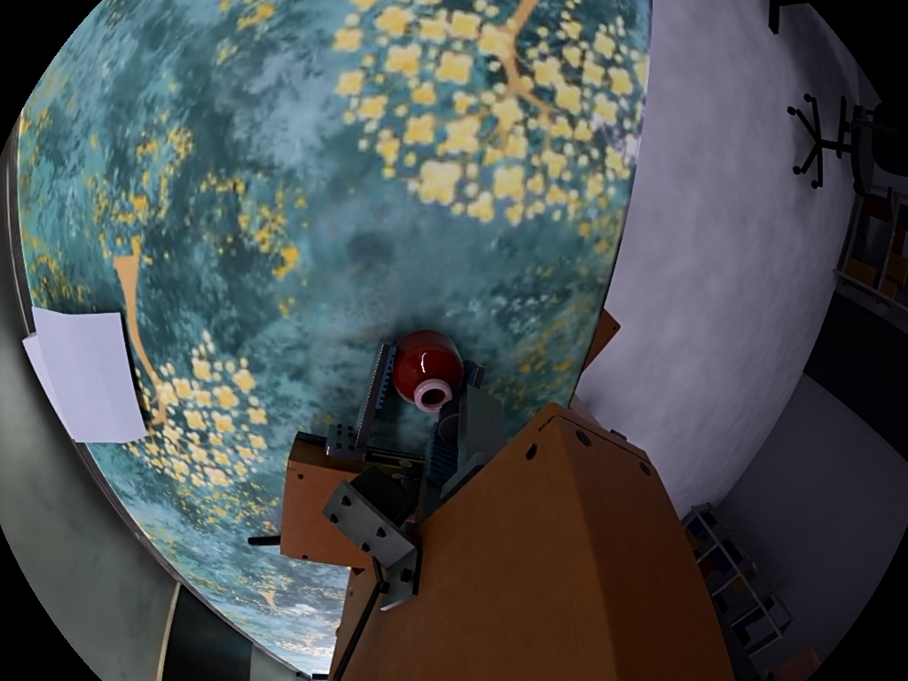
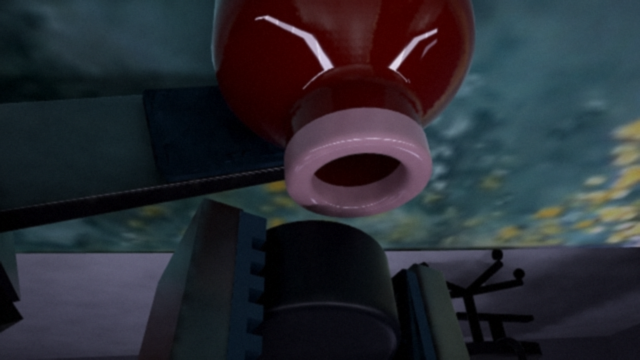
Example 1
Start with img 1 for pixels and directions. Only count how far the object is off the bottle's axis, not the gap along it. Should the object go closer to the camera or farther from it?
Closer
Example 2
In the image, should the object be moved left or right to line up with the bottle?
Left
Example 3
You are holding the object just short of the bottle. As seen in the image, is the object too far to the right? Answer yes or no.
Yes
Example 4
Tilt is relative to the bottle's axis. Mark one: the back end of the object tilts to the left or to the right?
left
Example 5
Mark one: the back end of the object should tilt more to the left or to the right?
right
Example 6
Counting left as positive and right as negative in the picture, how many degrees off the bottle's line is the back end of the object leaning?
15°
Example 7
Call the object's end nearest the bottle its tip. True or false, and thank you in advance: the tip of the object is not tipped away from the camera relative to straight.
False
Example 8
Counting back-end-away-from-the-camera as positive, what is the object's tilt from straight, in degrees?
-4 degrees
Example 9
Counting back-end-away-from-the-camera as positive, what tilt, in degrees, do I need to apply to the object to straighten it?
4 degrees
